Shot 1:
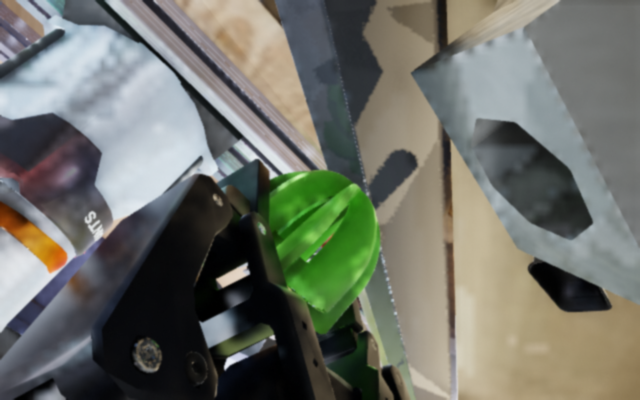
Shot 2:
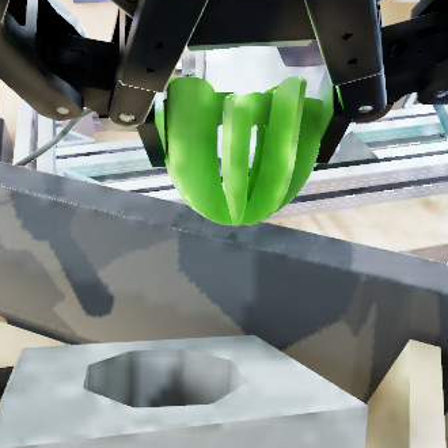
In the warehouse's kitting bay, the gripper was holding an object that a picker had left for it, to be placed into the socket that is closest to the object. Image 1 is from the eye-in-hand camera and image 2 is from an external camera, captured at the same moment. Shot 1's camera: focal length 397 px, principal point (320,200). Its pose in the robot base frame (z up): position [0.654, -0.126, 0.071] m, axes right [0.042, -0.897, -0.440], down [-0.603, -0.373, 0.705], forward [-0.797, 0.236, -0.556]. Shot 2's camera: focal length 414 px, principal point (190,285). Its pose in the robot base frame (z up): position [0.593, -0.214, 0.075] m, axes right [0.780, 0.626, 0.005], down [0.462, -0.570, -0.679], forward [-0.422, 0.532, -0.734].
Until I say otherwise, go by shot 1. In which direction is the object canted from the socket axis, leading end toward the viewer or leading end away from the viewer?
Away
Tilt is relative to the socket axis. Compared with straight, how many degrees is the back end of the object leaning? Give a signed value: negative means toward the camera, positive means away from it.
-11°
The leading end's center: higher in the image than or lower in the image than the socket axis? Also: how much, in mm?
Higher, 35.1 mm
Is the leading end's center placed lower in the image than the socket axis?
No
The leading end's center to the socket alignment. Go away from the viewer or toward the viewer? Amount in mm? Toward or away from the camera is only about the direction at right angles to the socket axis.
Toward, 3.5 mm
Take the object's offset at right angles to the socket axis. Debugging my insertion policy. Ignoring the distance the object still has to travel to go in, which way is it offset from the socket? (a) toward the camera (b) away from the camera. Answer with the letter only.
b
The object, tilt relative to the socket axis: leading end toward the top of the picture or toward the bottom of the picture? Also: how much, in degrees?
Up, 9°
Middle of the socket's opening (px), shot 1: (523,178)
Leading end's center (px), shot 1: (359,190)
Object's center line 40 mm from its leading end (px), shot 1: (289,258)
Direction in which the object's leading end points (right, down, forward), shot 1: [0.71, -0.67, 0.22]
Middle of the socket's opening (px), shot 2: (164,373)
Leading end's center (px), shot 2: (234,224)
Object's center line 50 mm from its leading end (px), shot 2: (241,86)
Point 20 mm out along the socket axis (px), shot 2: (165,319)
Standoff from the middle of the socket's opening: 54.4 mm
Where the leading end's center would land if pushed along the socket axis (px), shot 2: (229,354)
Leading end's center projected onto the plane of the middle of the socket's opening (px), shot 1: (464,114)
